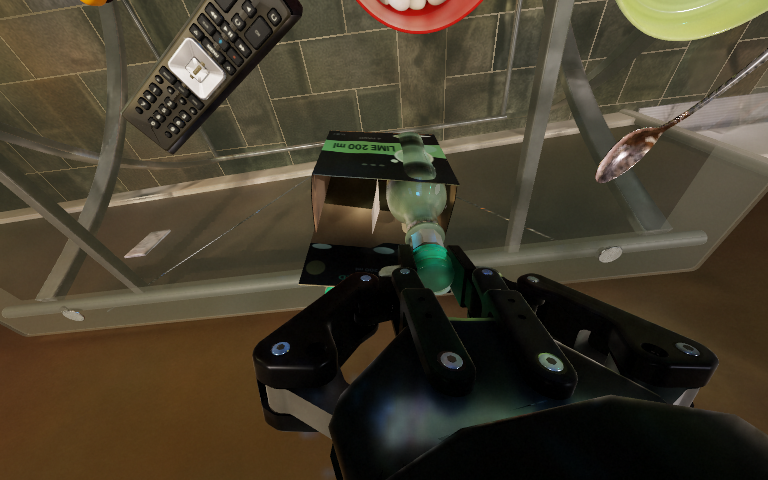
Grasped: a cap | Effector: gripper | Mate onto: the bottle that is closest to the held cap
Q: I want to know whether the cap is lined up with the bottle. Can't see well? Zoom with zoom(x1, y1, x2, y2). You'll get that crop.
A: zoom(360, 210, 460, 310)
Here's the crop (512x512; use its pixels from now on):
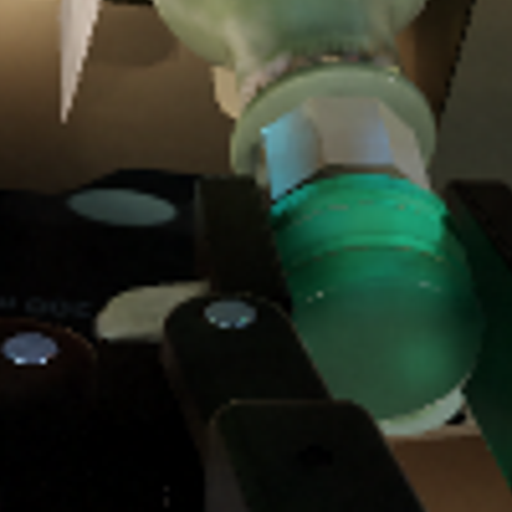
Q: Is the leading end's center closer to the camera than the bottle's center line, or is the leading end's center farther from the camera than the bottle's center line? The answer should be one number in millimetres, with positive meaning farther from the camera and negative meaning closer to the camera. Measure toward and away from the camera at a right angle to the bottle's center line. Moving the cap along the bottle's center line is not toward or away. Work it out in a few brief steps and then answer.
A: Leading end at (351,252), bottle at (349,225)
Gap along the axis ≈ 3.0 mm
Pushed straight on, it lands at (348,235)
Its miss has a component of 9.9 px farther from the camera
Scale that way ≈ 5.92 px/mm
Offset = 9.9 / 5.92 = 1.7 mm
Answer: +1.7
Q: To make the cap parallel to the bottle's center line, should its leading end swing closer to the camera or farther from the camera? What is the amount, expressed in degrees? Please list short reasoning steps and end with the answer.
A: Leading end at (351,252)
10 mm back along its center line: (363,313)
If it were straight, that would be at (364,313)
The difference has a component of 0.5 px farther from the camera
At about 5.94 px/mm, that's 0.5 / 5.94 = 0.1 mm
Its rear end leans asin(0.1 / 10) = 1° that way, so its leading end points closer to the camera
Answer: 1° farther
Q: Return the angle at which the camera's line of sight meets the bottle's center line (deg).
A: 44
